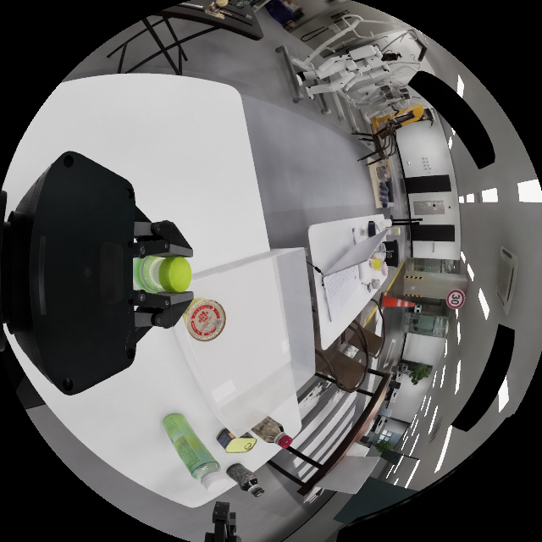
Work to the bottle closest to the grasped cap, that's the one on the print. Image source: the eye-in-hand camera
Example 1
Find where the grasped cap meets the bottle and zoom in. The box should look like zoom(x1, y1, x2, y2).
zoom(140, 210, 240, 310)
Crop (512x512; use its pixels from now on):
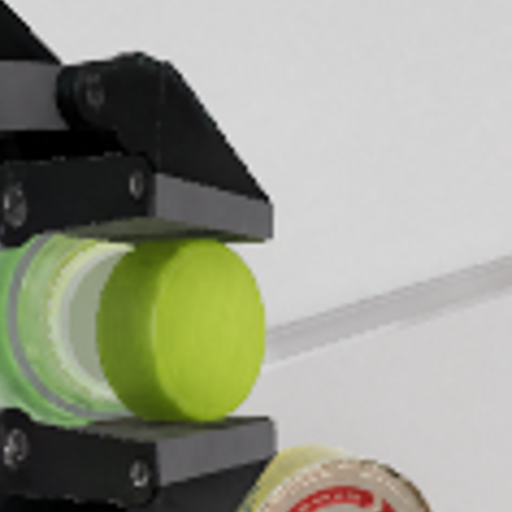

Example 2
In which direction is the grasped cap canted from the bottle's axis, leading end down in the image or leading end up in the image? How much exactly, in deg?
down, 2.2°

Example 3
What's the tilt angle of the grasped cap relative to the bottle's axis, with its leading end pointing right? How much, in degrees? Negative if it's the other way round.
-30.9
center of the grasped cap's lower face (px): (161, 331)
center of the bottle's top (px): (136, 323)
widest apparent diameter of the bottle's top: 147 px
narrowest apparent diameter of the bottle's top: 136 px
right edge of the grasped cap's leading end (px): (219, 325)
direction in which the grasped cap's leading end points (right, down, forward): [-0.96, 0.02, 0.27]

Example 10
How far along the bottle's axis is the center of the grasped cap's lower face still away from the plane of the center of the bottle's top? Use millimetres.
Hard to tell when looking along the axis: roughly 2 to 21 mm. A side view would settle it.
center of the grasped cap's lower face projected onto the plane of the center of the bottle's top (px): (146, 326)
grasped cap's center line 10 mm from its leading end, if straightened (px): (176, 335)
